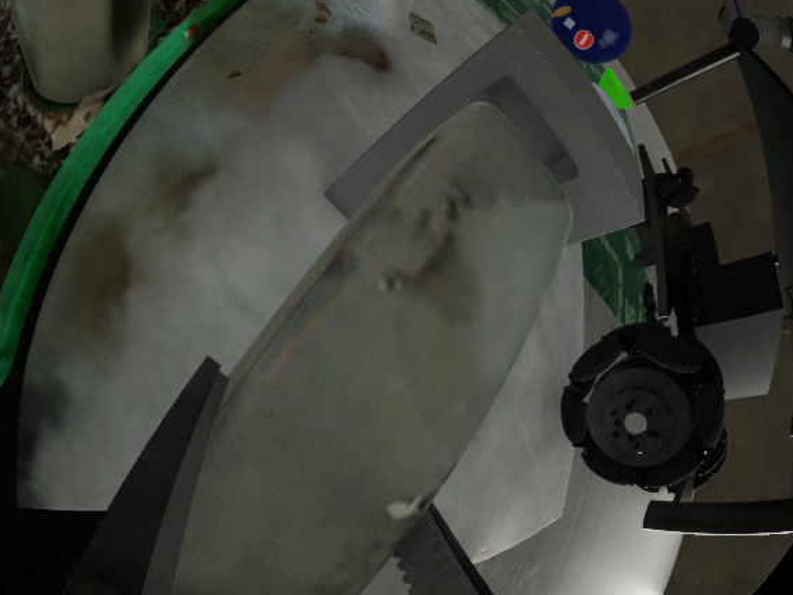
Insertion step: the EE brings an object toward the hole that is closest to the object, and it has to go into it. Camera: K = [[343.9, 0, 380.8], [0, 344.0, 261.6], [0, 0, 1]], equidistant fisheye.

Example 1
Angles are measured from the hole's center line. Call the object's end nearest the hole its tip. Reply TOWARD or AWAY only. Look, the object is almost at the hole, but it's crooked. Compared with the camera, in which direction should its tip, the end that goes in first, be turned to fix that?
AWAY
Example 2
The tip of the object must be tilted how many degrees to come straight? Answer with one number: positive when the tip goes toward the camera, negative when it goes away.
-9°
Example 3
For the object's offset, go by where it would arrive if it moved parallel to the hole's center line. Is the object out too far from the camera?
No
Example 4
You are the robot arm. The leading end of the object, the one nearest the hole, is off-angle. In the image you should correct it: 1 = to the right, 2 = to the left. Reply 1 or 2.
2
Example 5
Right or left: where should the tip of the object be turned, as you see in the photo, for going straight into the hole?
left
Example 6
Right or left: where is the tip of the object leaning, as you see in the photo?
right
